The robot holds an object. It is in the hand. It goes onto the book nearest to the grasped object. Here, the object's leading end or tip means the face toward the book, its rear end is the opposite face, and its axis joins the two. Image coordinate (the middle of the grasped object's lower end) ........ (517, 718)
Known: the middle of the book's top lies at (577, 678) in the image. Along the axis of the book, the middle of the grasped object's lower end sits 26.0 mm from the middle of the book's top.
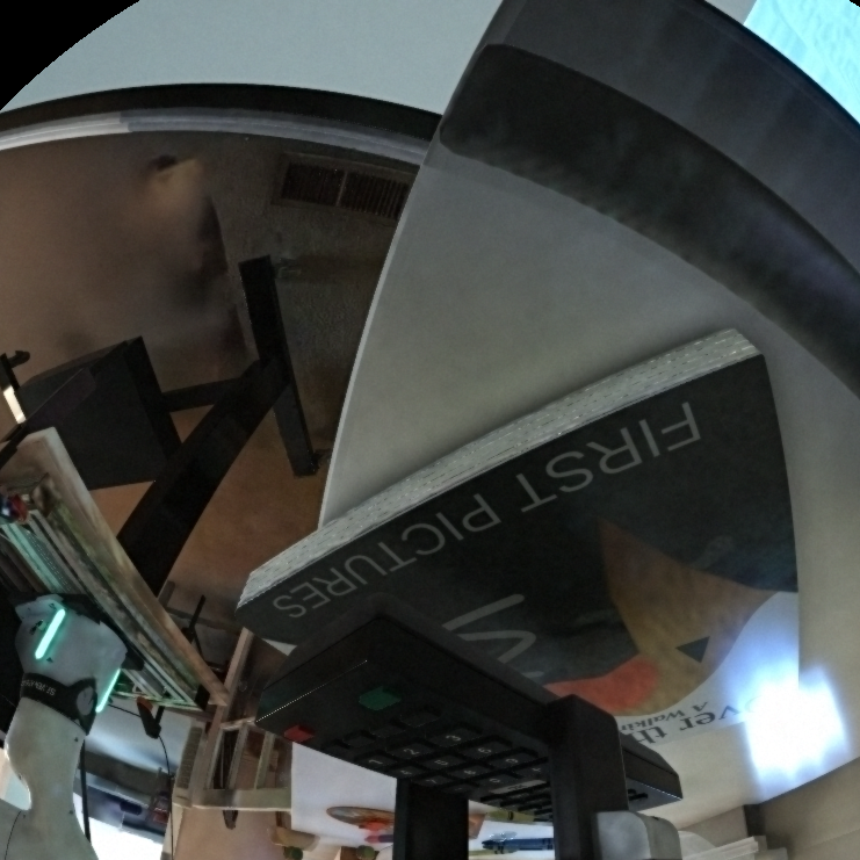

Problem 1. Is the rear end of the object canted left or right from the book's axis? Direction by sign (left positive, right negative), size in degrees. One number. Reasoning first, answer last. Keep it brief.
Leading end at (517, 718)
20 mm back along its center line: (519, 787)
If it were straight, that would be at (518, 787)
The difference has a component of 1.1 px right
At about 3.85 px/mm, that's 1.1 / 3.85 = 0.3 mm
Its rear end leans asin(0.3 / 20) = 1° that way, so its leading end points left
Final answer: -1

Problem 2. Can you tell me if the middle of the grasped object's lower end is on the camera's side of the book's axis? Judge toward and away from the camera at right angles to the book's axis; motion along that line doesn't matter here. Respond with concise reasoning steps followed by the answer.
Leading end at (517, 718), book at (577, 678)
Gap along the axis ≈ 26.0 mm
Pushed straight on, it lands at (515, 641)
Its miss has a component of 41.1 px towards the camera
Scale that way ≈ 1.56 px/mm
Offset = 41.1 / 1.56 = 26.3 mm
Final answer: Yes

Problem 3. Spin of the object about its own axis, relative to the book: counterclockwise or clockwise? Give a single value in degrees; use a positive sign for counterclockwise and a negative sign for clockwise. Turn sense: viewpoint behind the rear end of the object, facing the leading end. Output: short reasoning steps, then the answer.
Across its leading end, its midline runs from (470, 734) to (571, 699)
Matched to the book, that would run from (464, 731) to (576, 703)
So it's rolled about 9° counterclockwise
Final answer: 9
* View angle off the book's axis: 62 degrees
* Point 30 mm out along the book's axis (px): (584, 758)
